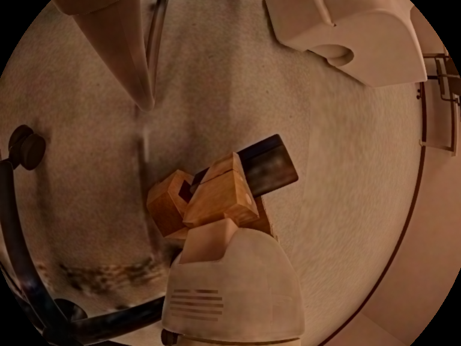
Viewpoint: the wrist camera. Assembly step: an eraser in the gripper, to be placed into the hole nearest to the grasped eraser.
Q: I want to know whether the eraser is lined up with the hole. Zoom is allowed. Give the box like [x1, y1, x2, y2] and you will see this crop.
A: [150, 80, 330, 260]
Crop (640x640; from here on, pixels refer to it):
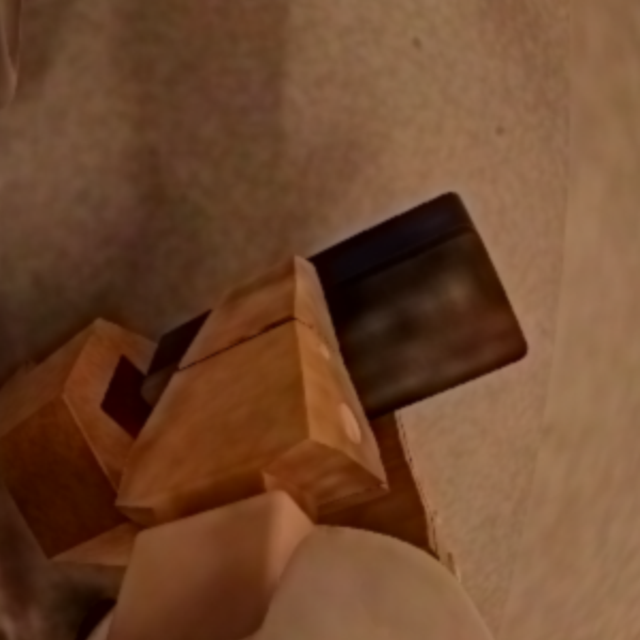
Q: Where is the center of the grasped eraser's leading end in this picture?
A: [186, 409]
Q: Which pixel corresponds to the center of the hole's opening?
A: [159, 423]
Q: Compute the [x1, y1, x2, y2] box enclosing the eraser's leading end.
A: [136, 339, 228, 479]
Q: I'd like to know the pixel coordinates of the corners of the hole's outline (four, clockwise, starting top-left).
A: [122, 353], [209, 436], [198, 494], [99, 407]
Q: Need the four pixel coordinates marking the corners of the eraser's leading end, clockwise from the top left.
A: [157, 339], [228, 422], [217, 479], [136, 393]
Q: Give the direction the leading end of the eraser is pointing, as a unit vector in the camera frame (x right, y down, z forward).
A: [-0.85, 0.40, 0.34]
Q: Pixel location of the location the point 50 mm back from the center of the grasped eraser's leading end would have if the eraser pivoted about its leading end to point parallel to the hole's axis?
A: [294, 345]
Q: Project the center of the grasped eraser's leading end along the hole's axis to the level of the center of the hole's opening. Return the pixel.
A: [164, 422]
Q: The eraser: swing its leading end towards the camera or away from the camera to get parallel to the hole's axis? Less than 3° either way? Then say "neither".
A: neither
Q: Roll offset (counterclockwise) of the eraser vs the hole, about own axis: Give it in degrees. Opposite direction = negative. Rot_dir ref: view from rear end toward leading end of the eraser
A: 1
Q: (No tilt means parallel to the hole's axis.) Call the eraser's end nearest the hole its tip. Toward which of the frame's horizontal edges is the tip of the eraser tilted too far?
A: Toward the top edge
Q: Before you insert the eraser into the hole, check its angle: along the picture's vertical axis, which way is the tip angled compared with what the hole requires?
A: Up
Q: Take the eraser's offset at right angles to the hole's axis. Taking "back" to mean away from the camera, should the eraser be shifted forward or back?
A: forward
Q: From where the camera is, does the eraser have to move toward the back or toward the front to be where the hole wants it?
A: front
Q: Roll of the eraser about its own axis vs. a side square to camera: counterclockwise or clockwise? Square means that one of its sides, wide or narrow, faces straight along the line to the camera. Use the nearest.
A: Counterclockwise
